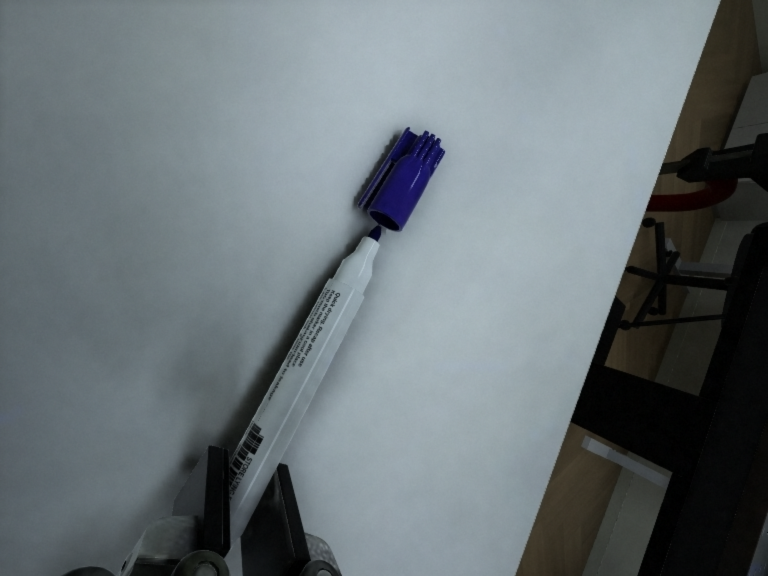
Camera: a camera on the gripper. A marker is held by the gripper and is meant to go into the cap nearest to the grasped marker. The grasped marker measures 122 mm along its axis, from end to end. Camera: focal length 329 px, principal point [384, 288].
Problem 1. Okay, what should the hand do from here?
Swing the marker's tail end 2.1° left and 4.5° away from the camera, pivoting on its leading end. Shift the marker 2 mm toward the camera. Then push it straight in.

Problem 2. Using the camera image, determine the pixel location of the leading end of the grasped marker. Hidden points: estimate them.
[379, 225]

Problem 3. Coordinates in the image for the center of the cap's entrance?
[384, 220]

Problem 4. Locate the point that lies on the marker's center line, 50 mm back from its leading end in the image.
[319, 340]

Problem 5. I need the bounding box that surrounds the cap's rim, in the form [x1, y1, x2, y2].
[369, 210, 399, 230]

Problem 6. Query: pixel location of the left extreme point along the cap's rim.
[369, 212]

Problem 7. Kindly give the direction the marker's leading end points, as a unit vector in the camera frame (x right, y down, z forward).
[0.44, -0.87, 0.22]

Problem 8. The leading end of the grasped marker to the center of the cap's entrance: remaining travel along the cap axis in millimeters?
2 mm

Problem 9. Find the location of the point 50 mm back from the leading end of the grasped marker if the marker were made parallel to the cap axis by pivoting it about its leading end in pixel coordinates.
[314, 337]

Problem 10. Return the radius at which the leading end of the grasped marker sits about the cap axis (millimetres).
2 mm
